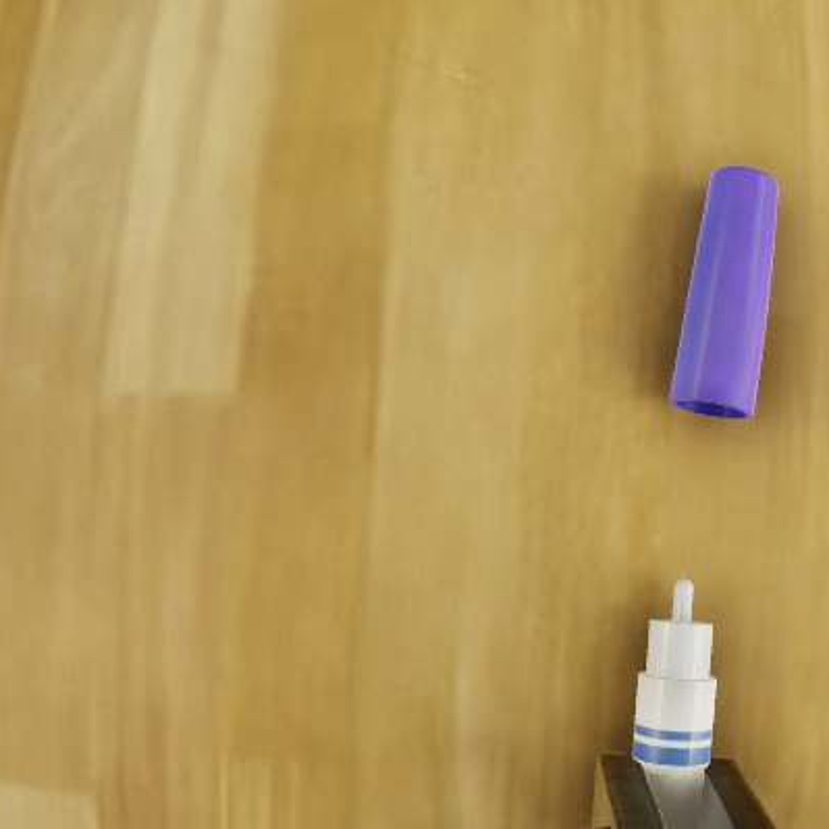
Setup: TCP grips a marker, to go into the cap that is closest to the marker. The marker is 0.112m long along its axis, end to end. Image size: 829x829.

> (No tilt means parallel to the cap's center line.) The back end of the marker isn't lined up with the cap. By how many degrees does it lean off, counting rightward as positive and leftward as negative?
+8°

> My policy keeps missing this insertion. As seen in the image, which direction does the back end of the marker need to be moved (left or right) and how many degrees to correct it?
Left, 8 degrees

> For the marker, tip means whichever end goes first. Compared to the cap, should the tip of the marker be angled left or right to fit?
Right.

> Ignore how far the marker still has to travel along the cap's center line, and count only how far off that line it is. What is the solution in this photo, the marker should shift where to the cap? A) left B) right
A

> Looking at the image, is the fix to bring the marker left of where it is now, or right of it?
The fix is to bring it left.
